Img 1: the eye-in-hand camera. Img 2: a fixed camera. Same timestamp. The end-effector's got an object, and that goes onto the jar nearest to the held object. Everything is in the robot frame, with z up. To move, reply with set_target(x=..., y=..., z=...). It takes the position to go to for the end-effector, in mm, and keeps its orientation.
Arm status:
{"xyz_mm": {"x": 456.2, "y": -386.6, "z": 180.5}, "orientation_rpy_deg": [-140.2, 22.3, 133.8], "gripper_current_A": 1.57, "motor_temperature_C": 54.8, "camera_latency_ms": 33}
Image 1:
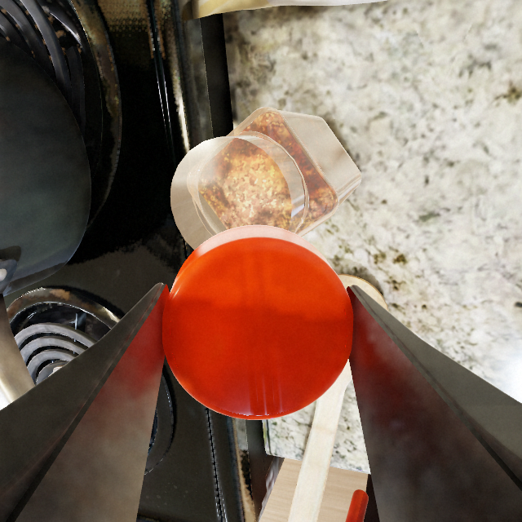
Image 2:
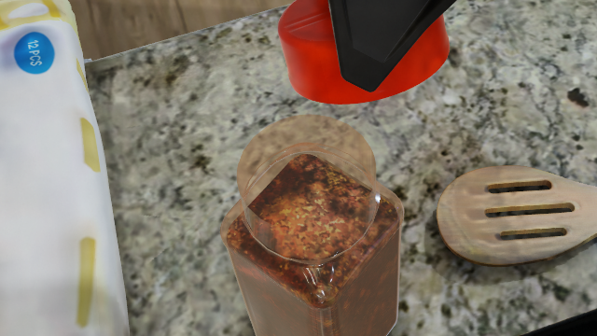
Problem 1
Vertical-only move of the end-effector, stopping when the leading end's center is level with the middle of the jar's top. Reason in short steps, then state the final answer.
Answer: Now at {"x": 456.2, "y": -386.6, "z": 180.5}
Move by {"x": 0.0, "y": 0.0, "z": -26.3}
x: 456.2 + 0.0 = 456.2
y: -386.6 + 0.0 = -386.6
z: 180.5 - 26.3 = 154.2
=> set_target(x=456.2, y=-386.6, z=154.2)
